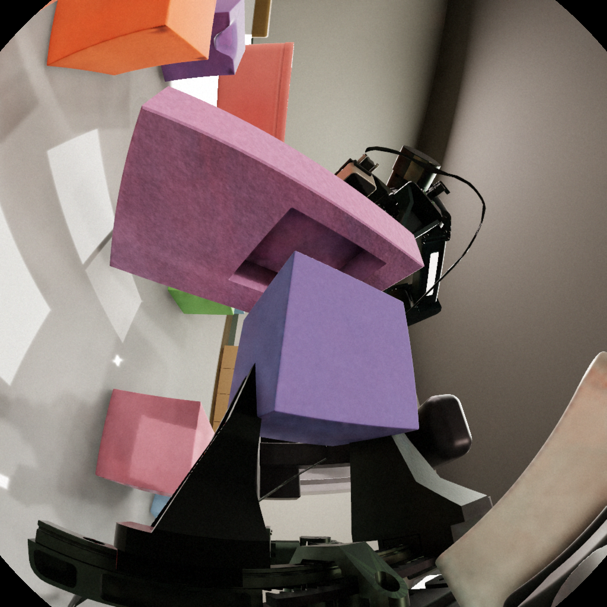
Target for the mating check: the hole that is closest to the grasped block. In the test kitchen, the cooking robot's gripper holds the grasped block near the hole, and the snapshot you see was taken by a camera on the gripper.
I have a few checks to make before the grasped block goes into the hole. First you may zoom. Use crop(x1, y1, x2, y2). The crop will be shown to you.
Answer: crop(160, 110, 520, 470)
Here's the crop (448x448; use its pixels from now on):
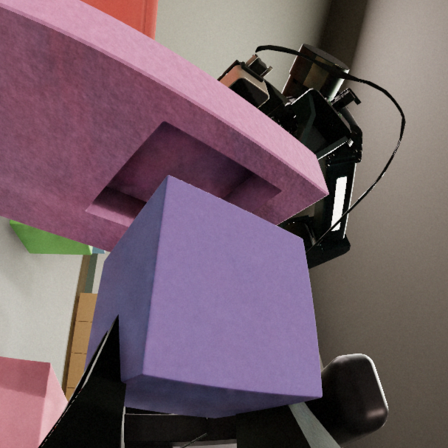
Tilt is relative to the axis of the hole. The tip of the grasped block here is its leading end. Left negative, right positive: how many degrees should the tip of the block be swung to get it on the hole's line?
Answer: -4°
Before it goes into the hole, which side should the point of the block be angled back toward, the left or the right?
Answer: It should be angled back toward the left.
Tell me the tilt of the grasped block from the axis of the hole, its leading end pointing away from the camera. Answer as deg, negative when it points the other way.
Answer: 6
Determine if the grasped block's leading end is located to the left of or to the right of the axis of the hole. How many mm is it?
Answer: right, 6.3 mm
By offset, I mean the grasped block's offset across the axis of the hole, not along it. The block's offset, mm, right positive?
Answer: 6.3 mm
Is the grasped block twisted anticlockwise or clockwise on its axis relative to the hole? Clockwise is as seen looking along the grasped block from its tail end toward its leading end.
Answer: anticlockwise
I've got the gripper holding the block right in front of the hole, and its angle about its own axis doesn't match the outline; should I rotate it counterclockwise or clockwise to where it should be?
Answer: Rotate it 8° clockwise.
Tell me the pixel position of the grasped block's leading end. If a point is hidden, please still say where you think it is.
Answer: (199, 251)
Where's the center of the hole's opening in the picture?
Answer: (182, 200)
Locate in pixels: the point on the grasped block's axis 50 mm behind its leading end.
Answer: (194, 376)
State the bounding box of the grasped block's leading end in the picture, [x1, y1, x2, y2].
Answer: [103, 173, 306, 298]
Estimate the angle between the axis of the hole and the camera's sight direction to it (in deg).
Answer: 53°
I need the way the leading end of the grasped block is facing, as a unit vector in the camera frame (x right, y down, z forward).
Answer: [0.06, -0.81, 0.59]
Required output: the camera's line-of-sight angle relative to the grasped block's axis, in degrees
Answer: 56°
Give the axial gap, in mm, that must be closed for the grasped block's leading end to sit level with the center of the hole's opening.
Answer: 25.8 mm
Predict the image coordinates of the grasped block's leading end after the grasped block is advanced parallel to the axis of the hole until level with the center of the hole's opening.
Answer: (196, 199)
